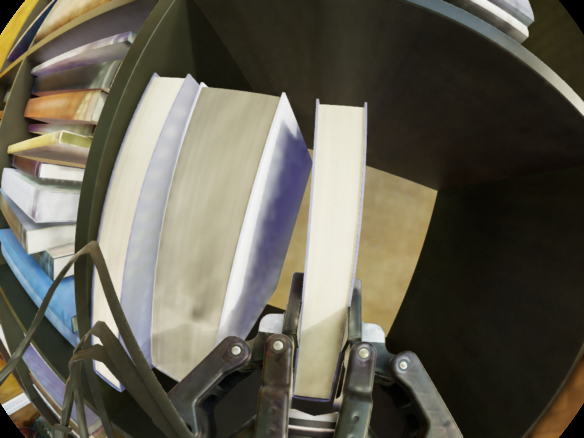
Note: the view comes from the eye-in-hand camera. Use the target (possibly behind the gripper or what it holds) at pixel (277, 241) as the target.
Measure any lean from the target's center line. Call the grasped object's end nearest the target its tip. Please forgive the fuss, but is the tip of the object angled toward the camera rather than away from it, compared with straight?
No
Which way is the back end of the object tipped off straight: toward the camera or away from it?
The back end is tipped toward the camera.
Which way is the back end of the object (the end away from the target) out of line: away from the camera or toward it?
Toward it
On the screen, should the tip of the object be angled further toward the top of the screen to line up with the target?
Yes
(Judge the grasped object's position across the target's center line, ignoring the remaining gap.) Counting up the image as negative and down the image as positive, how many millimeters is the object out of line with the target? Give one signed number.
-20 mm
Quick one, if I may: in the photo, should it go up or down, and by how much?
Down, 20 mm
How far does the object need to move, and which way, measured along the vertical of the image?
20 mm toward the bottom
